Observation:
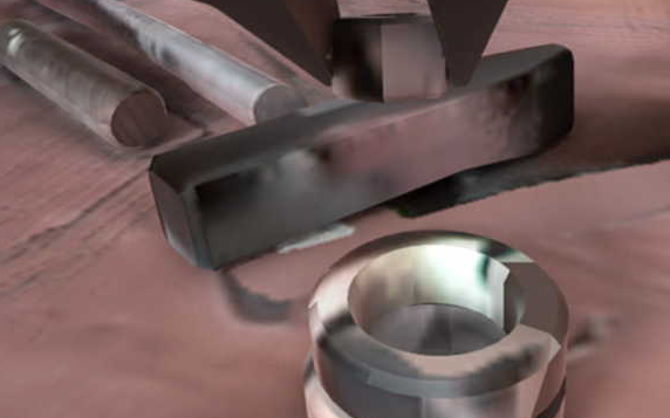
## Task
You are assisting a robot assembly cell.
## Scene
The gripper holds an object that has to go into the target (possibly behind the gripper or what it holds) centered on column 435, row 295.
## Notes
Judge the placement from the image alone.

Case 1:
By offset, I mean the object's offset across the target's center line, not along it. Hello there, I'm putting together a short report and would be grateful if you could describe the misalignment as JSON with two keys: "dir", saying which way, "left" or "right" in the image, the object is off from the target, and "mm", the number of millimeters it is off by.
{"dir": "left", "mm": 4.5}
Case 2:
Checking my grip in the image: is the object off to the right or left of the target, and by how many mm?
Left, 4.5 mm
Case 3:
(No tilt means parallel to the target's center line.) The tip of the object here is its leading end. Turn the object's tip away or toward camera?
away
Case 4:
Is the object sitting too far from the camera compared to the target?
No
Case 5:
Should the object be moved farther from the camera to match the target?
Yes
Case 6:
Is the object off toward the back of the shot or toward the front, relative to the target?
Toward the front
